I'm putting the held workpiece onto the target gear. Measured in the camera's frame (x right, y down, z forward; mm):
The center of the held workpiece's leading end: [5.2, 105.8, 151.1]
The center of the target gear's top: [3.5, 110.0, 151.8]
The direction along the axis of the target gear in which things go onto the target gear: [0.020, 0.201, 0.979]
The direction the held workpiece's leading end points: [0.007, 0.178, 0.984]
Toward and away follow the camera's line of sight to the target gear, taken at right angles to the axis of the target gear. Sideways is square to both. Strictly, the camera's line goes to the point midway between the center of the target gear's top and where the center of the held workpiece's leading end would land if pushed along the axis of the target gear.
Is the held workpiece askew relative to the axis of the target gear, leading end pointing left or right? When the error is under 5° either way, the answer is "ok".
ok
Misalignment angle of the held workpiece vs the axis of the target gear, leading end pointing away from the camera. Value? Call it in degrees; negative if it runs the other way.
-1
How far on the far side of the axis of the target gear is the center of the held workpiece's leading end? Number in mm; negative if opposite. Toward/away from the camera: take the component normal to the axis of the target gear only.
-3.9
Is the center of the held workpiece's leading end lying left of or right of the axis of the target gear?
right
